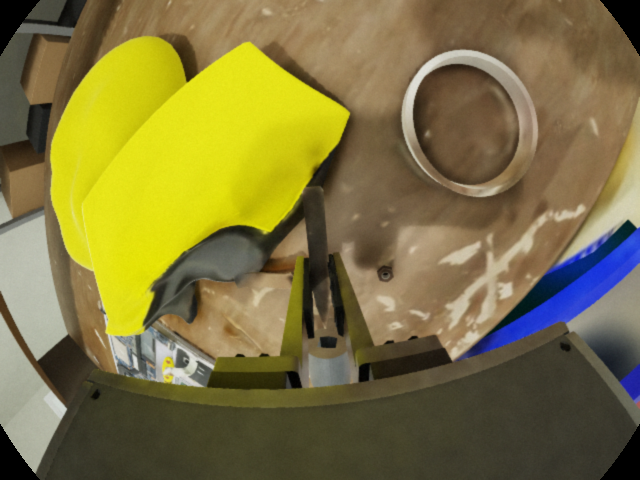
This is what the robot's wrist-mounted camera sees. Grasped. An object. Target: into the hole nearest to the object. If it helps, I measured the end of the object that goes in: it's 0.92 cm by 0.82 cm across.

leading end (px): (324,324)
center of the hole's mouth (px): (327,342)
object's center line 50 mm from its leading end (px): (320,276)
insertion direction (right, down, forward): [0.08, 0.93, 0.35]
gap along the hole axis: 16.9 mm
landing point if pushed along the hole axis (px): (326,340)
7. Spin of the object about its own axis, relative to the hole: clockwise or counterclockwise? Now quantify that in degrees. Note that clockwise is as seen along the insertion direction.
Unclear from this view: somewhere between 3° counterclockwise and 32° counterclockwise. I'd look again from closer, or from another side.
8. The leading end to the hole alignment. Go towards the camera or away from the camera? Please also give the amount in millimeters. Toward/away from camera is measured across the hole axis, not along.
towards, 1.8 mm
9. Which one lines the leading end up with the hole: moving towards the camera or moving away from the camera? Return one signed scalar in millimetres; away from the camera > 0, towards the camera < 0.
-1.8
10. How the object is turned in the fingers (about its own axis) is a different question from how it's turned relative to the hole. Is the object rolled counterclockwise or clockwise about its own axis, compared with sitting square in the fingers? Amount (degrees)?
Can't tell exactly from this view: probably between 12° clockwise and 17° counterclockwise. A closer look or another angle would help.
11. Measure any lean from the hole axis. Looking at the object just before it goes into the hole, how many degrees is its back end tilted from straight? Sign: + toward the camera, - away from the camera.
+16°
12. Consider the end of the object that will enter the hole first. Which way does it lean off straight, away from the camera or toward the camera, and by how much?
Away from the camera, 16°
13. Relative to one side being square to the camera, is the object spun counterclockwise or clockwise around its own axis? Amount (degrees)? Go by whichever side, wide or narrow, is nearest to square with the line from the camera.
Can't tell exactly from this view: somewhere between 8° clockwise and 21° counterclockwise. A closer look or another angle would help.
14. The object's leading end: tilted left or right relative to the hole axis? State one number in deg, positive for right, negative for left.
0
